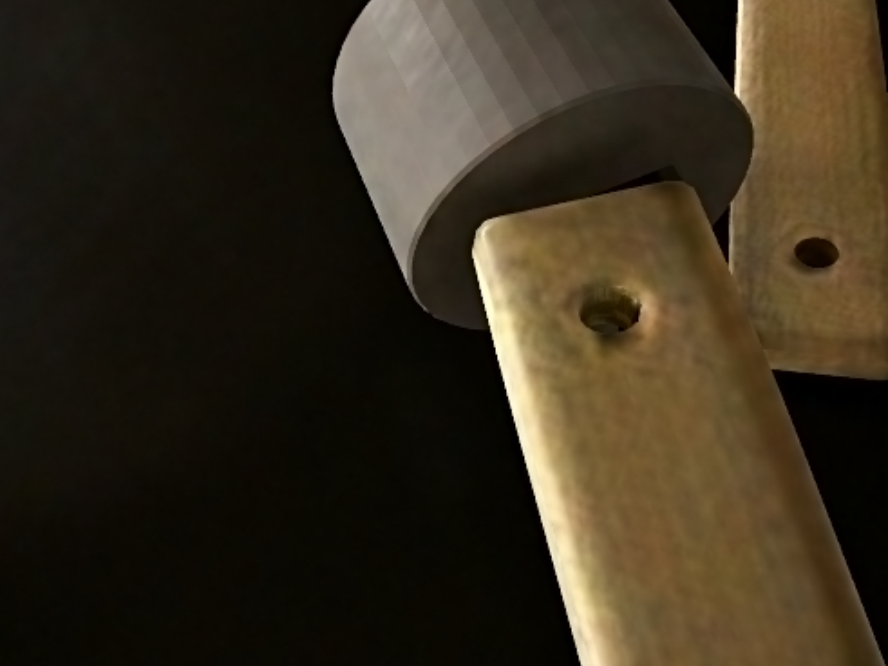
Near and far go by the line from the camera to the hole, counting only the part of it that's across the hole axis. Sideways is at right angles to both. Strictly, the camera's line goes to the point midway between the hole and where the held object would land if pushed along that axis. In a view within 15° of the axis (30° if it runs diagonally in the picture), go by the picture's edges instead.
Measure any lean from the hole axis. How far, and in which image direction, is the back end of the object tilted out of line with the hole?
9° to the left
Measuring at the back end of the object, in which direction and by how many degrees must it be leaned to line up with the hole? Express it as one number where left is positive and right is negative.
-9°
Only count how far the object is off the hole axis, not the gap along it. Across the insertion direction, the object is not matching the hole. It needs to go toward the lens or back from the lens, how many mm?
Back from the lens, 13.6 mm.
